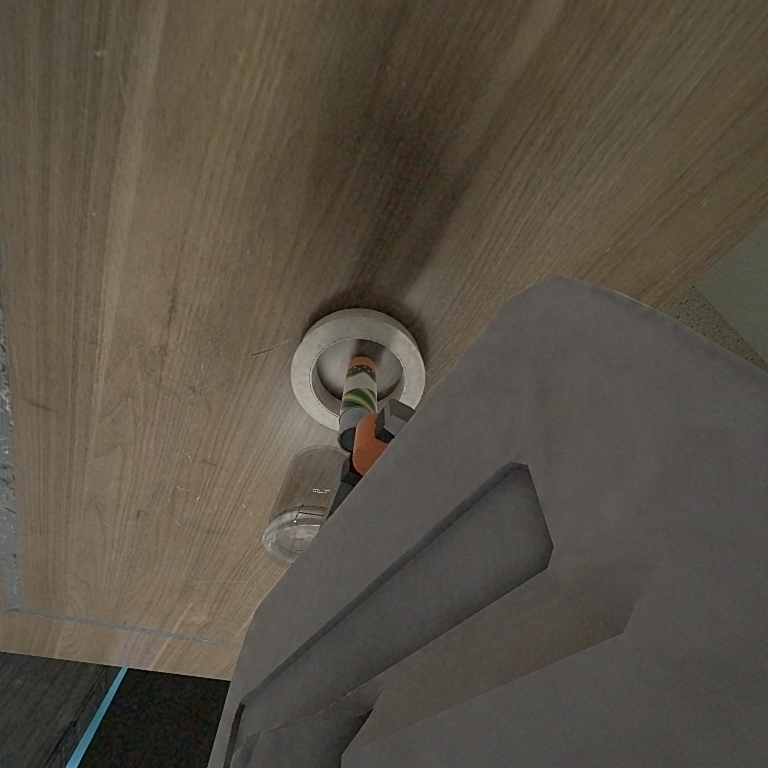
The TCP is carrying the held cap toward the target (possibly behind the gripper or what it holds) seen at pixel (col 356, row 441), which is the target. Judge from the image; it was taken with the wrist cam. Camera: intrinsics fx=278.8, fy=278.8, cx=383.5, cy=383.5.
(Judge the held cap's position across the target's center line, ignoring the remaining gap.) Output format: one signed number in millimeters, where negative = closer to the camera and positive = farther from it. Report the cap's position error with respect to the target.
-14.3
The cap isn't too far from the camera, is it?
No, it isn't.
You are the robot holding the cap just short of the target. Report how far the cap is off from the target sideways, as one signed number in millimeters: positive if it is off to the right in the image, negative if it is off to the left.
+13.3 mm
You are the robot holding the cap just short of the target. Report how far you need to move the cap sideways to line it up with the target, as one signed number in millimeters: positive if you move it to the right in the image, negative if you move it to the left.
-13.3 mm
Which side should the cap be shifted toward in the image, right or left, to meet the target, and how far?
Left, 13.3 mm
